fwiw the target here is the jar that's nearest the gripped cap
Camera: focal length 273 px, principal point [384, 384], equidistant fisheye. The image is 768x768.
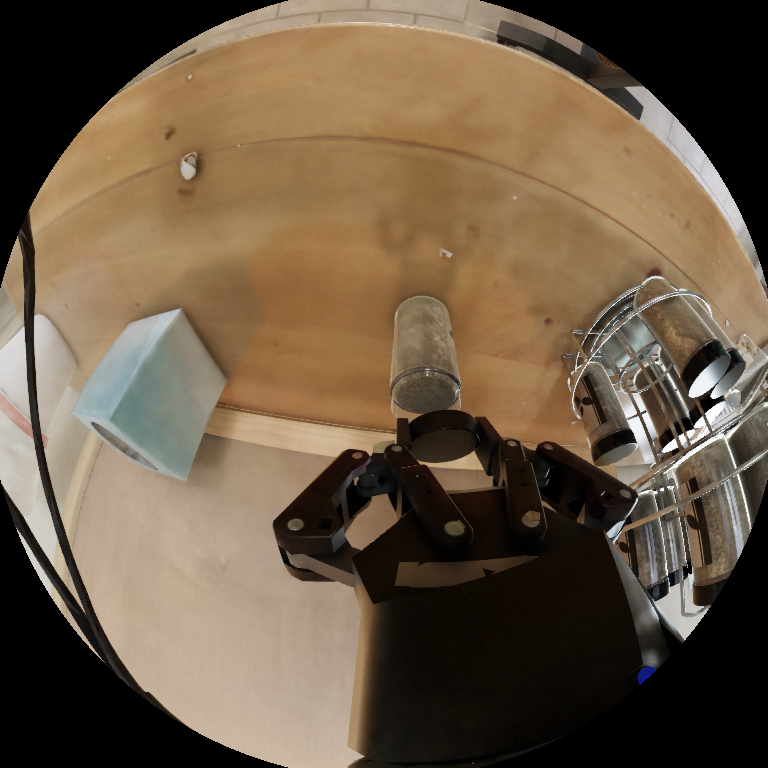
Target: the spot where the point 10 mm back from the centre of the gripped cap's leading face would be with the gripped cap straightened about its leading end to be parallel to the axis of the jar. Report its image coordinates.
[441, 444]
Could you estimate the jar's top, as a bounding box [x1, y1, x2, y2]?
[391, 386, 461, 427]
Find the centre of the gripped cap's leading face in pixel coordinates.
[441, 430]
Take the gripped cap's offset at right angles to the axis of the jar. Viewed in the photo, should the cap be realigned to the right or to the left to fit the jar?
Left
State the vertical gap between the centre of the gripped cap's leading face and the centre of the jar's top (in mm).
3.5
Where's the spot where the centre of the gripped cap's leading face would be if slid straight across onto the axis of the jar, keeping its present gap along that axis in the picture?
[426, 414]
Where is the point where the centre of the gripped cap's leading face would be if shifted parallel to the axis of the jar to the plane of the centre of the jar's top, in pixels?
[440, 425]
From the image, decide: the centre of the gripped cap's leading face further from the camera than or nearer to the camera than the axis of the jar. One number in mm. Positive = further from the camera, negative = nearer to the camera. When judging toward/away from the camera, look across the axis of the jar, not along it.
18.7
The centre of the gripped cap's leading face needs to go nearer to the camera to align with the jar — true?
yes
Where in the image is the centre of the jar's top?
[426, 409]
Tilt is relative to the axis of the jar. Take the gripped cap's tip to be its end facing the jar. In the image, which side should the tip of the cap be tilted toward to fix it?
Right
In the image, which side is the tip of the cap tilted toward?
Left
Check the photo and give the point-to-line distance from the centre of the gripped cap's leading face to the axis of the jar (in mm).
20.4
